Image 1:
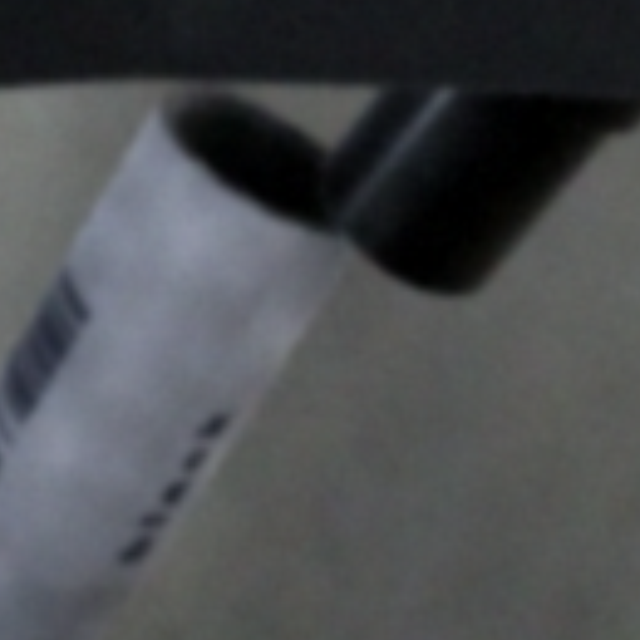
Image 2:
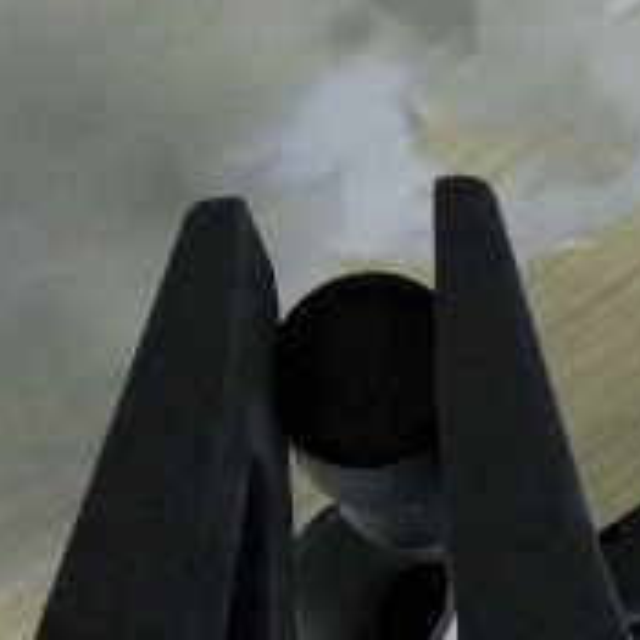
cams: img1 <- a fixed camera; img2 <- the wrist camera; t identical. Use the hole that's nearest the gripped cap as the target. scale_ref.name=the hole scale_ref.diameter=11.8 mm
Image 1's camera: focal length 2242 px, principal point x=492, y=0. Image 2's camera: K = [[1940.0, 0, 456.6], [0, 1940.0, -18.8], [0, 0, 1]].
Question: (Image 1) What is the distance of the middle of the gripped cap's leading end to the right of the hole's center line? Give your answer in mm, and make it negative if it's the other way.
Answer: 8.6
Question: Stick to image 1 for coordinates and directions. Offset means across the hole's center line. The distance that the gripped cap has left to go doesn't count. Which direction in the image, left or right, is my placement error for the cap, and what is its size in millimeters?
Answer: Right, 8.6 mm
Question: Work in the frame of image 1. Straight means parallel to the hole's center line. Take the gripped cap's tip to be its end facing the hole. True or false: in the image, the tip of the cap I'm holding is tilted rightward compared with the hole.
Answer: False
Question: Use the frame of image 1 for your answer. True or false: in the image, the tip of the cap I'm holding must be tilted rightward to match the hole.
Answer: True
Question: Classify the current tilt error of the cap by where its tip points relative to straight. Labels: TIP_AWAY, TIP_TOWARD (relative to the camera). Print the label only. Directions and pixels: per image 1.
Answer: TIP_AWAY
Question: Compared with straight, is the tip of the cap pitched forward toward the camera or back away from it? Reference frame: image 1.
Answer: The tip is pitched back away from the camera.
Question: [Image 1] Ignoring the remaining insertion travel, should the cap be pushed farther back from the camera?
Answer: Yes.
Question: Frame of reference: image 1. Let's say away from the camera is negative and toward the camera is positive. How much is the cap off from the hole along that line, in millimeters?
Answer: +0.9 mm
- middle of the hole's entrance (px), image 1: x=268, y=157
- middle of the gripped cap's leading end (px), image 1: x=402, y=226
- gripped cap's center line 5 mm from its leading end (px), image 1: x=451, y=164
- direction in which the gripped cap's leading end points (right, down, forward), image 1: [-0.56, 0.73, 0.39]
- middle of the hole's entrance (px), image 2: x=368, y=585
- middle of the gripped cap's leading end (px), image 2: x=412, y=472
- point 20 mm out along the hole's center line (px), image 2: x=281, y=523
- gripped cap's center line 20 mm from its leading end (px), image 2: x=374, y=384
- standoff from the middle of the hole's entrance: 1.2 mm
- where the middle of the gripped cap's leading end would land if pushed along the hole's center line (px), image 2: x=416, y=476
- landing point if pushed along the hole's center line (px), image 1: x=392, y=242
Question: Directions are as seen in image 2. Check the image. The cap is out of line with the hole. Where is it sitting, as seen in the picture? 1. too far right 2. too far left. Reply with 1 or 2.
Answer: 1
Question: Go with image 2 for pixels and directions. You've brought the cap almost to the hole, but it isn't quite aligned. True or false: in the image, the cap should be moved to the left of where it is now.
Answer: True
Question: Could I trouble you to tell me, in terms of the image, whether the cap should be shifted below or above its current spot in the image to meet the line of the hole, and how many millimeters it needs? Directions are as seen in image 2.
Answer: Below, 7.8 mm
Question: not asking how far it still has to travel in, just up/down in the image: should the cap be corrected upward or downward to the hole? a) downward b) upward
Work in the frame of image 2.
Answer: a
